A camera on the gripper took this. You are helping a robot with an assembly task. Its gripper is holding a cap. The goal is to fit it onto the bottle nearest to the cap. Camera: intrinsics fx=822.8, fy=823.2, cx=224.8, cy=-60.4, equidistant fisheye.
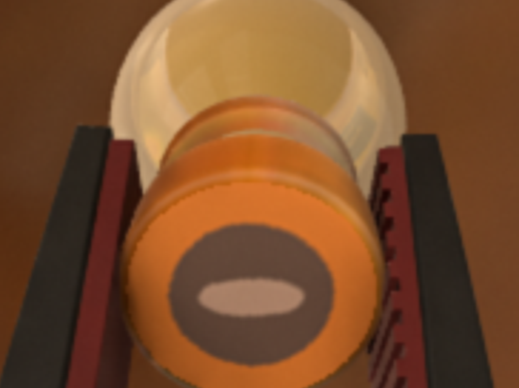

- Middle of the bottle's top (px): (257, 204)
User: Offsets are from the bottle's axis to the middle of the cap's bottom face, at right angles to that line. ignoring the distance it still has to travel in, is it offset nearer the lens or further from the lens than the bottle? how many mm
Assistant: nearer the lens, 4.3 mm
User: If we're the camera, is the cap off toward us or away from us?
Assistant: toward us
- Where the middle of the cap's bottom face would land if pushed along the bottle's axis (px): (254, 180)
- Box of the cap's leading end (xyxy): [131, 134, 376, 353]
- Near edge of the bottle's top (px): (258, 108)
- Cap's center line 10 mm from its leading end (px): (251, 283)
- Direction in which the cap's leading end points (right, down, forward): [0.05, -0.05, 1.00]
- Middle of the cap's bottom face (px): (253, 250)
